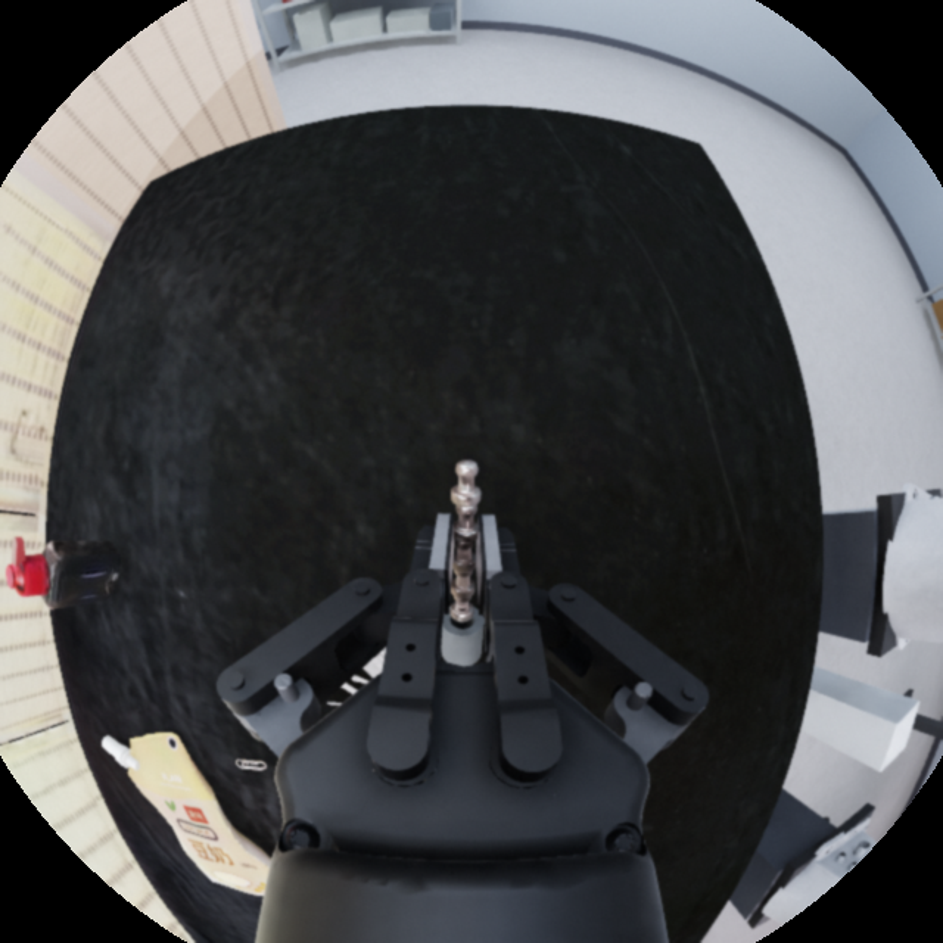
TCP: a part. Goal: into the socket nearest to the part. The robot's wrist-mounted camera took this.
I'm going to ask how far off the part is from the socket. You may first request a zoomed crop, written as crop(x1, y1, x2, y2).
crop(380, 510, 530, 660)
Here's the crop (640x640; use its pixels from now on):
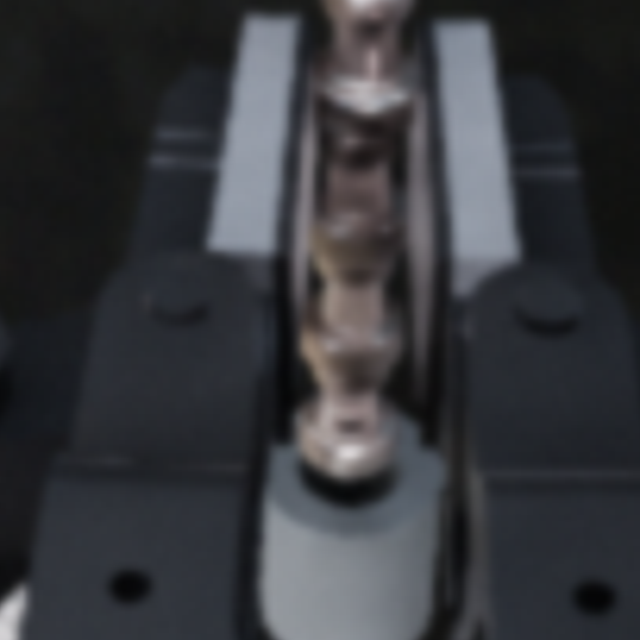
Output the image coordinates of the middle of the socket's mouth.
(350, 467)
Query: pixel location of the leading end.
(348, 446)
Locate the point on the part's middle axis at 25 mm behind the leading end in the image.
(353, 288)
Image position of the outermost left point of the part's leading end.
(297, 445)
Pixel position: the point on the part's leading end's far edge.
(349, 411)
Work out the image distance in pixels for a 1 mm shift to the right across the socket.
8.5
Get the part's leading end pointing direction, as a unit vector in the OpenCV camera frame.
[-0.04, 0.90, 0.43]
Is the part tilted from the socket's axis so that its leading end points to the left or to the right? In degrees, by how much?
0°
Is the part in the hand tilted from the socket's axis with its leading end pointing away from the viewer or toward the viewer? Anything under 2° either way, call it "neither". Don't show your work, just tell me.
neither
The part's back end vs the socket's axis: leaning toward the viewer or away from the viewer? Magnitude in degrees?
1° away
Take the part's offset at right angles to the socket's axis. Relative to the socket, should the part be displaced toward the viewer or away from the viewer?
Away from the viewer
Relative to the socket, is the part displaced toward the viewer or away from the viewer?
Toward the viewer
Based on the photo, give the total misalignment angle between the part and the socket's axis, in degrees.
1
